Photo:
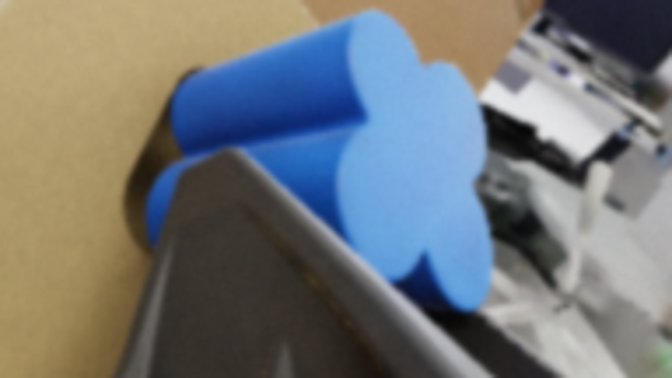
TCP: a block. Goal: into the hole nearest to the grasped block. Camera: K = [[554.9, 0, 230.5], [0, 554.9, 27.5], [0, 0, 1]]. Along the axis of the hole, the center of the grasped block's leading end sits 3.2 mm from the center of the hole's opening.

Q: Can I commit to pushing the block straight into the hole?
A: Not yet. Turn the block 14° clockwise, as seen from its rear end. Then guide it straight in.
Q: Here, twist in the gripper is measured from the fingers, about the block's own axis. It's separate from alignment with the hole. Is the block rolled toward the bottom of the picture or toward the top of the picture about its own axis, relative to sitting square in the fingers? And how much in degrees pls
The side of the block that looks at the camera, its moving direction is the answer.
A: 5° down
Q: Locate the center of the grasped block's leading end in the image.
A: [236, 180]
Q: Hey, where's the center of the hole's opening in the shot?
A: [224, 182]
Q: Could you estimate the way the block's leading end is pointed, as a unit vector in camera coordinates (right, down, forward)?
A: [-0.66, 0.28, 0.70]
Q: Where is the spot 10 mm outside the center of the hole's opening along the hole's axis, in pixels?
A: [261, 179]
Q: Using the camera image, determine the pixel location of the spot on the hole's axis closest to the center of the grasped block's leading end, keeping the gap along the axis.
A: [235, 181]
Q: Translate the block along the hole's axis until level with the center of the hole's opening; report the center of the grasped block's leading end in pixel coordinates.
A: [225, 181]
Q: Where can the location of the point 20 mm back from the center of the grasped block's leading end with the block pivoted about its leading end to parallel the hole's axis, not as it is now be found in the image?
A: [318, 172]
